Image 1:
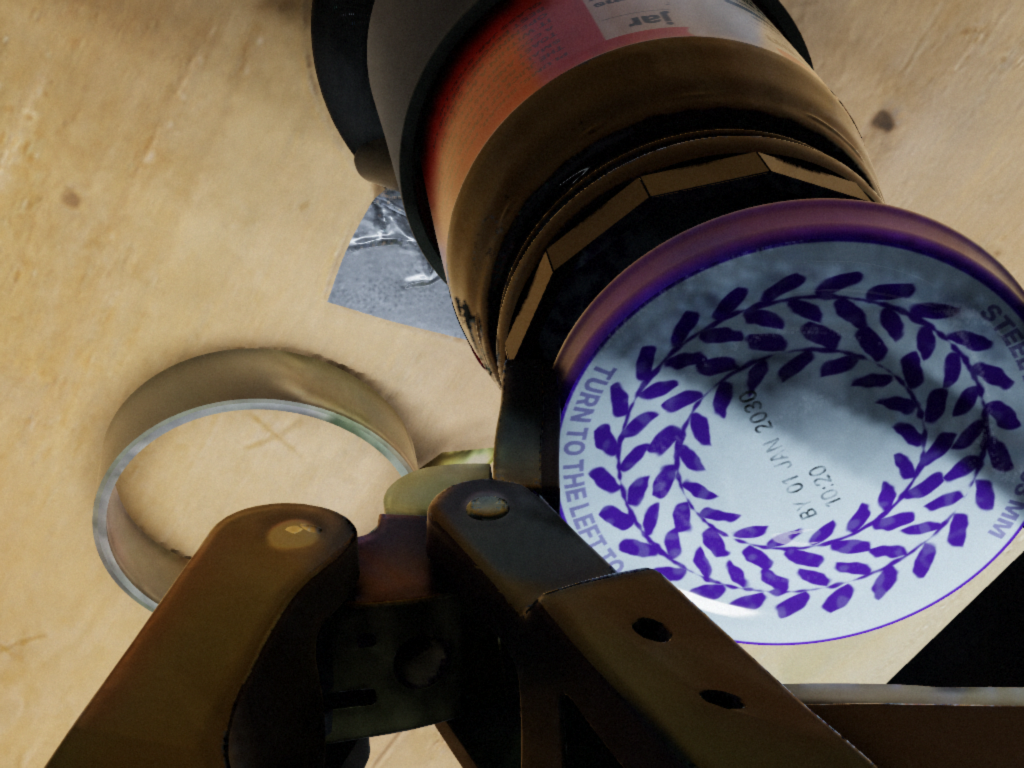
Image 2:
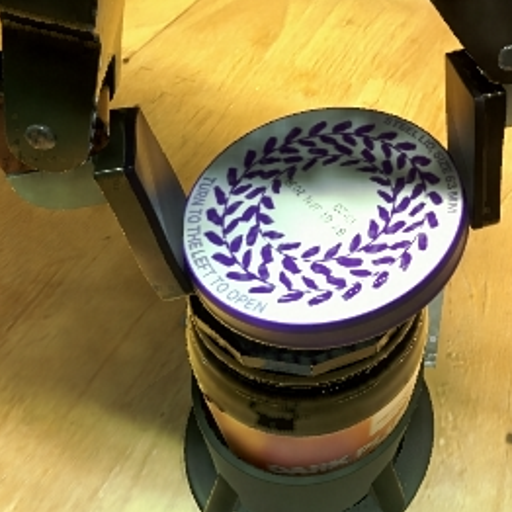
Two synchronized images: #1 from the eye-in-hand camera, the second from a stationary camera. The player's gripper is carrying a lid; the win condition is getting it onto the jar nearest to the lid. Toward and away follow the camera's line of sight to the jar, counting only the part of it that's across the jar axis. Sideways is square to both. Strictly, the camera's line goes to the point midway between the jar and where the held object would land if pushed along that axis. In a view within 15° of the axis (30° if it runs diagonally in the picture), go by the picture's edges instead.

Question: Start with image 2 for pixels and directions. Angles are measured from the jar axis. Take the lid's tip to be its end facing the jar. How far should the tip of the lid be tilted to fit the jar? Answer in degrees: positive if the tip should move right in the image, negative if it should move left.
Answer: -9°
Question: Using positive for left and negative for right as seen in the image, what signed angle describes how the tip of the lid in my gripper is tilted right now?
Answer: -9°
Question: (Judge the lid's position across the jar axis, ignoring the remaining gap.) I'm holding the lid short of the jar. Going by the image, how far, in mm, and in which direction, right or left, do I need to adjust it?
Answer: 5.4 mm, left
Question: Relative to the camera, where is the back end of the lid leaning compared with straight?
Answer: Away from the camera
